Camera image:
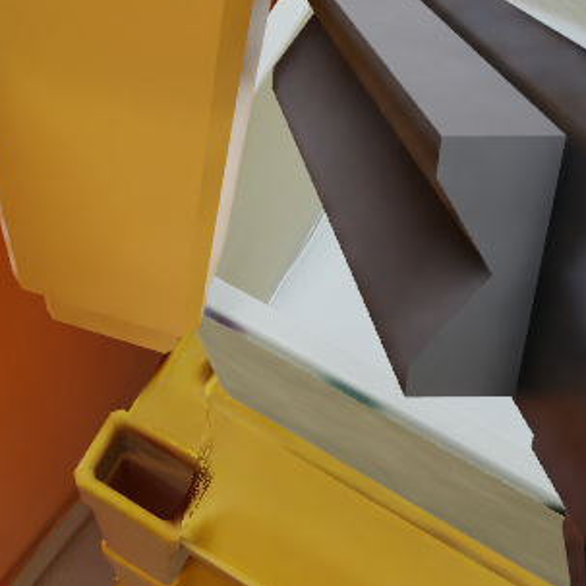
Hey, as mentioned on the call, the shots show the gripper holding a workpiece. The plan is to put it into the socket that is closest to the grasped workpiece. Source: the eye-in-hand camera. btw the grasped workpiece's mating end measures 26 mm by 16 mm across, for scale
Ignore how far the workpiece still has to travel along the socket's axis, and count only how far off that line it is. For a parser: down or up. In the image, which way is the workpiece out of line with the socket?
up
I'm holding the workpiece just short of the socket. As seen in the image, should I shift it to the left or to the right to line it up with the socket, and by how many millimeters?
To the right, 3.2 mm
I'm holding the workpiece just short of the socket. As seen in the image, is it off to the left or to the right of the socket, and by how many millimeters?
To the left, 3.2 mm
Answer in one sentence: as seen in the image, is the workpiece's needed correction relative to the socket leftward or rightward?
Its needed correction is rightward.
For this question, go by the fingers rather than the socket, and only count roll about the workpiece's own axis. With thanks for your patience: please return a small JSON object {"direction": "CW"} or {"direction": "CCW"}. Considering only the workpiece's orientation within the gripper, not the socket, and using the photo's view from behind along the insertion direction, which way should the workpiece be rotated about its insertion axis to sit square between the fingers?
{"direction": "CCW"}
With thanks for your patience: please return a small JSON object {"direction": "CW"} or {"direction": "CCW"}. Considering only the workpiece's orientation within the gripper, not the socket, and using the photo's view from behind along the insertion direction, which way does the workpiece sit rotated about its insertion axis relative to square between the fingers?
{"direction": "CW"}
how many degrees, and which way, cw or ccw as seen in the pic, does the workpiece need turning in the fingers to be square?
19° ccw
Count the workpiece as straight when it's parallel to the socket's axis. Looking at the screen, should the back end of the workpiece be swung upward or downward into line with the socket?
downward
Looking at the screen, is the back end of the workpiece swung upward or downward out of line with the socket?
upward
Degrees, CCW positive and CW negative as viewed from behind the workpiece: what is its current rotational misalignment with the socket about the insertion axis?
14°
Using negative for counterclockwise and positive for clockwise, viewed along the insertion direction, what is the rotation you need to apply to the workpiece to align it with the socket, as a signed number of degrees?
+14°
